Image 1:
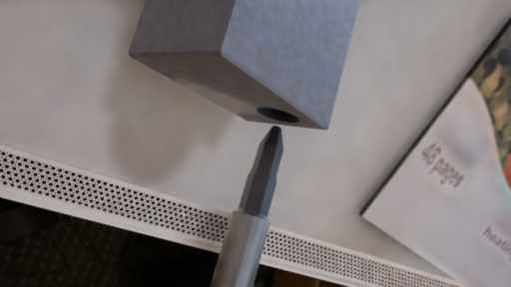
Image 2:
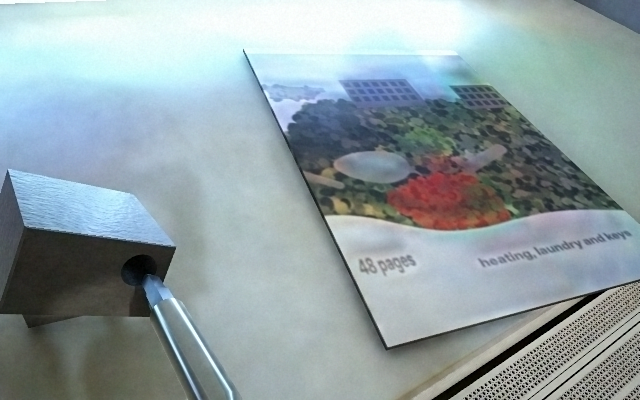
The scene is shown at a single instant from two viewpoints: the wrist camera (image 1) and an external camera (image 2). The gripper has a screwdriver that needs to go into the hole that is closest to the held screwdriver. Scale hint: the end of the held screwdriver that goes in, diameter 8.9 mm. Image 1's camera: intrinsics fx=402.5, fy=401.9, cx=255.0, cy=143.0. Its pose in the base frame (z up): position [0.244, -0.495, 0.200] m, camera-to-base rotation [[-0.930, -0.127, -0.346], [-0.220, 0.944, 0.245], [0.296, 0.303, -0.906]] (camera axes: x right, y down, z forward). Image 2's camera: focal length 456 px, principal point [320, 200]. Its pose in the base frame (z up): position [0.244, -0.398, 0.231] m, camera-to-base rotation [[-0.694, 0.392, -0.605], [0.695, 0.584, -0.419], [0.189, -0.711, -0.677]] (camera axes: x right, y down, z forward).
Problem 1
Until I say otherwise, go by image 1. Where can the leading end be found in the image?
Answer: [277, 127]

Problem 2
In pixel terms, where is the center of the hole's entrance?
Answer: [277, 115]

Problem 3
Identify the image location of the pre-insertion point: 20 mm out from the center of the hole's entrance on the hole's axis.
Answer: [255, 199]

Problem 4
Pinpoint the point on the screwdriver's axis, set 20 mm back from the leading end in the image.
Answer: [253, 209]

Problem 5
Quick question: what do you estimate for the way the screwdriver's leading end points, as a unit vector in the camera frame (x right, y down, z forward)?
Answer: [0.28, -0.93, 0.23]

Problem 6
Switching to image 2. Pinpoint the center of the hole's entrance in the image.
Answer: [139, 270]

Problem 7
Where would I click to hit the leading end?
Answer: [147, 276]

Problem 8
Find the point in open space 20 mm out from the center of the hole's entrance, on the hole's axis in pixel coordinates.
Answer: [162, 306]

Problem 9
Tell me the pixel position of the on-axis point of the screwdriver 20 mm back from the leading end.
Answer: [165, 310]

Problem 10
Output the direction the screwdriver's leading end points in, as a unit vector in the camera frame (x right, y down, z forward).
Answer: [-0.54, -0.31, 0.78]

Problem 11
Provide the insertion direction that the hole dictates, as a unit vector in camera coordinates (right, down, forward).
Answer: [-0.59, -0.36, 0.72]

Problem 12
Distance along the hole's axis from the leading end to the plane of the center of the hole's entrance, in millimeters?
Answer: 2.4 mm

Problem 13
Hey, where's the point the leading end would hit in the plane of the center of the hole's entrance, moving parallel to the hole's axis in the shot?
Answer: [144, 272]

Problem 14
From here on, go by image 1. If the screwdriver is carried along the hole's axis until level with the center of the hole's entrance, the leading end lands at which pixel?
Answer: [279, 117]

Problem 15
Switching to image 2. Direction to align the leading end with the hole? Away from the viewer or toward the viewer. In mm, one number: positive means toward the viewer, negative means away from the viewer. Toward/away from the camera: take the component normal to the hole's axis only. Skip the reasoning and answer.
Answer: 1.7

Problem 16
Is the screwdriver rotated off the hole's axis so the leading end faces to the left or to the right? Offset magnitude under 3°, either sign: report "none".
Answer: none

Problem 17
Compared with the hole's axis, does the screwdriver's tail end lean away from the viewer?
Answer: no

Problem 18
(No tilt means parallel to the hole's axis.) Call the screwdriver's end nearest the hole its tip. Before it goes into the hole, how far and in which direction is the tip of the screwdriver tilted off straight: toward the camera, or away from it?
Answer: 5° away from the camera

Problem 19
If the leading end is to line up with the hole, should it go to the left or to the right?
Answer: left

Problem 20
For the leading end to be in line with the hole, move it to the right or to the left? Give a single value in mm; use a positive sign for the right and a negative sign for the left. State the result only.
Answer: -0.9
